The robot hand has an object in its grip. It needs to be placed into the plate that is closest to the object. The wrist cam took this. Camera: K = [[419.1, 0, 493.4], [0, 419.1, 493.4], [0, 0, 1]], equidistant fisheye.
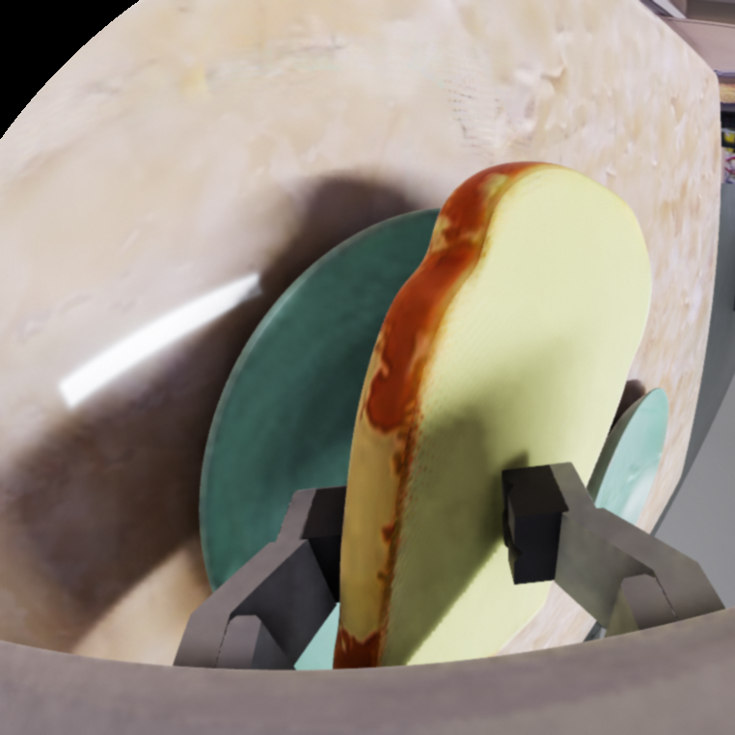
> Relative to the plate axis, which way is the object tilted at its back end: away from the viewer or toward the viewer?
away

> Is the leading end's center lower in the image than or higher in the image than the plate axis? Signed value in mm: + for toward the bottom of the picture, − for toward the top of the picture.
-10.6

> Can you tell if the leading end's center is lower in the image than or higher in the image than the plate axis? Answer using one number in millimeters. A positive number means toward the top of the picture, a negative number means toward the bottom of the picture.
10.6

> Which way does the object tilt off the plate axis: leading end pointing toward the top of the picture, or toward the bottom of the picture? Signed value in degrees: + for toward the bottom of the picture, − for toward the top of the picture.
1

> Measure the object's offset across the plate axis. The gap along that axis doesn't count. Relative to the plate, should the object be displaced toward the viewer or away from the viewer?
Away from the viewer

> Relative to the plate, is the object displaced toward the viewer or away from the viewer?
Toward the viewer

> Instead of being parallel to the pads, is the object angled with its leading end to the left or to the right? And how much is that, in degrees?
47 degrees left

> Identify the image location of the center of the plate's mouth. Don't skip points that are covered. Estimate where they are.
[462, 481]

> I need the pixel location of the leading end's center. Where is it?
[504, 461]

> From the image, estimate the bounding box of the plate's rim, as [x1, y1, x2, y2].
[213, 216, 581, 687]

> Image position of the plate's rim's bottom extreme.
[376, 685]

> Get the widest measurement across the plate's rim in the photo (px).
498

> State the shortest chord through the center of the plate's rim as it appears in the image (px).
334

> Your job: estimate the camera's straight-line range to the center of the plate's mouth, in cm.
14.5 cm

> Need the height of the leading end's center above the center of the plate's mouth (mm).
26.5

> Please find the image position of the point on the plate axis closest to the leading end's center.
[525, 511]

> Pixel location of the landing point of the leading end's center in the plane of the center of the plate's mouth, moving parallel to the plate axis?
[433, 432]
